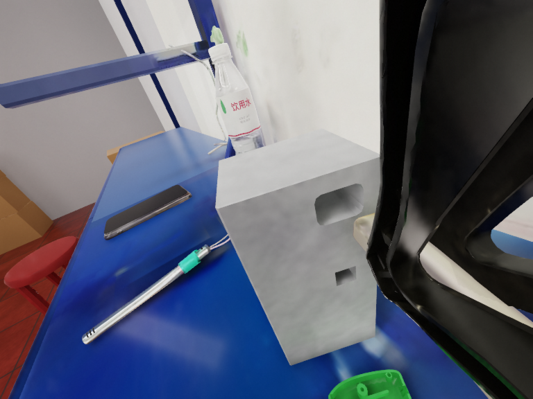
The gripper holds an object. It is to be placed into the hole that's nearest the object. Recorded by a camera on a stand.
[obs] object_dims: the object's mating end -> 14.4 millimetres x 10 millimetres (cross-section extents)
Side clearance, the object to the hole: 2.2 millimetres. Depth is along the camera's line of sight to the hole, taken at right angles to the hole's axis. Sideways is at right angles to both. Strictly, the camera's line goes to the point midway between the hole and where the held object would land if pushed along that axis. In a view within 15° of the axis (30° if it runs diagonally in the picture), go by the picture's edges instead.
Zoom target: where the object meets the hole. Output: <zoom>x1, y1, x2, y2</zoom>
<zoom>250, 150, 410, 310</zoom>
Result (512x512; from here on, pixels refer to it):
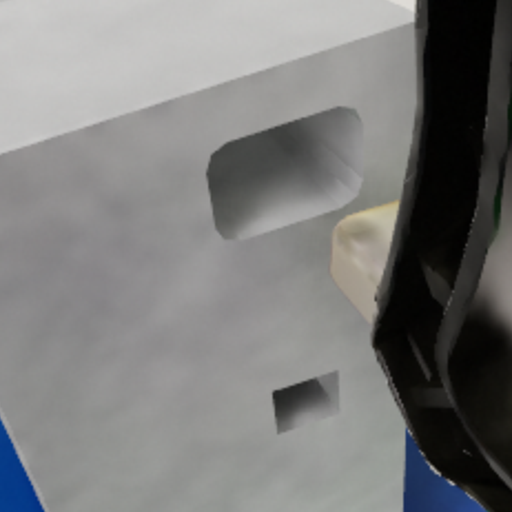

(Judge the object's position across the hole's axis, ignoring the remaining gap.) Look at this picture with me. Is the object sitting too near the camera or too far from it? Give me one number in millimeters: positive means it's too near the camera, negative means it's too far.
-8.4 mm

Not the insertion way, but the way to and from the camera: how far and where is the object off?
8.4 mm too far from the camera

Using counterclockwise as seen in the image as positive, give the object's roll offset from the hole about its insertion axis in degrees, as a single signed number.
-3

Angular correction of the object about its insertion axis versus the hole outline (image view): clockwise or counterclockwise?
counterclockwise

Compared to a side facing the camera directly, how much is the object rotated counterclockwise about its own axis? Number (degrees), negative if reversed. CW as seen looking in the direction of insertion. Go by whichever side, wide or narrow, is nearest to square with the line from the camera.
-35

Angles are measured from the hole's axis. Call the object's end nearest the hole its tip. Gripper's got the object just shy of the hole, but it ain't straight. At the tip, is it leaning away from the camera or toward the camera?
Toward

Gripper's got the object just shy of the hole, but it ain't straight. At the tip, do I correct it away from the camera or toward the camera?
Away

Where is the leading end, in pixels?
(381, 228)

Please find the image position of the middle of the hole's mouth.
(287, 176)

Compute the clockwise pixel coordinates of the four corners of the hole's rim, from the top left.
(202, 150), (362, 98), (363, 200), (218, 247)

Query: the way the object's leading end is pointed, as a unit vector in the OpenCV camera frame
[-0.23, -0.53, 0.81]

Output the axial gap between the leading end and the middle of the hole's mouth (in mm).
7.1 mm

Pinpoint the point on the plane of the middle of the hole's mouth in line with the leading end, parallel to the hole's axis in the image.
(345, 195)
